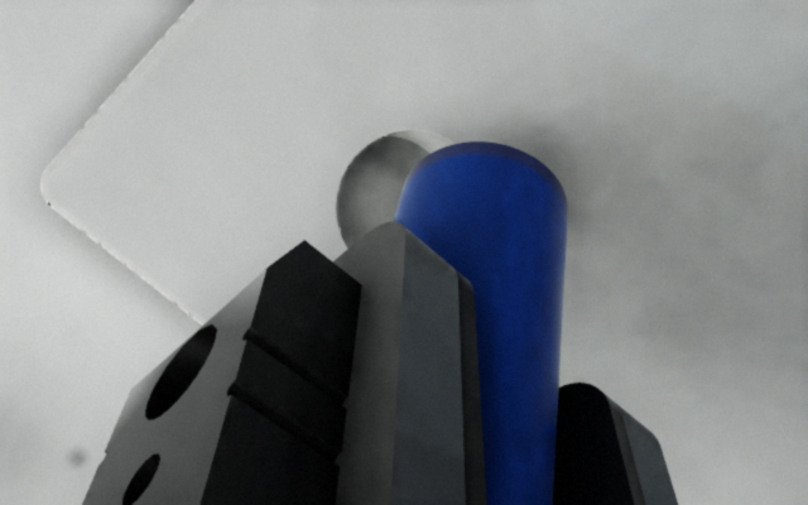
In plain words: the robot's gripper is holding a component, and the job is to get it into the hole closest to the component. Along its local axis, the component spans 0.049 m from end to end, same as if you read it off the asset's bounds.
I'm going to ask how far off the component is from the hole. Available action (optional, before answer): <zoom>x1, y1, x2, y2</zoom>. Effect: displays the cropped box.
<zoom>300, 0, 710, 410</zoom>
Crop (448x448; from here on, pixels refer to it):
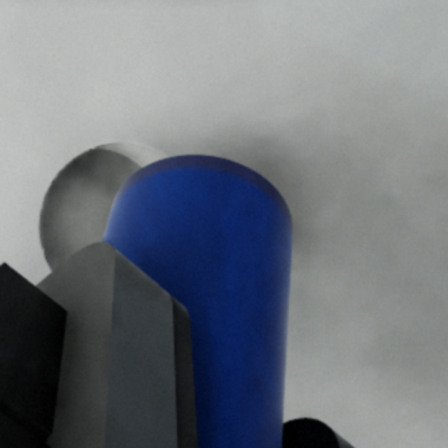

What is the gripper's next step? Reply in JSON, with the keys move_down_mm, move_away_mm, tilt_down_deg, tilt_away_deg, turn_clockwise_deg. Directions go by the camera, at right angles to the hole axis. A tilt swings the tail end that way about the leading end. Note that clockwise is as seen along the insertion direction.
{"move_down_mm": 1.3, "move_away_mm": -3.8, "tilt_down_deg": -41, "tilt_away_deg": 19, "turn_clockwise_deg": 0}
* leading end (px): x=200, y=225
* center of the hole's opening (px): x=122, y=226
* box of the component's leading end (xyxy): [111, 151, 293, 289]
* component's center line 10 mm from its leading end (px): x=187, y=304
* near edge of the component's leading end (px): x=114, y=196
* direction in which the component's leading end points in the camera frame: [0.17, -0.69, 0.71]
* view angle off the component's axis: 41 degrees
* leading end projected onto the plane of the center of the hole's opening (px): x=160, y=219
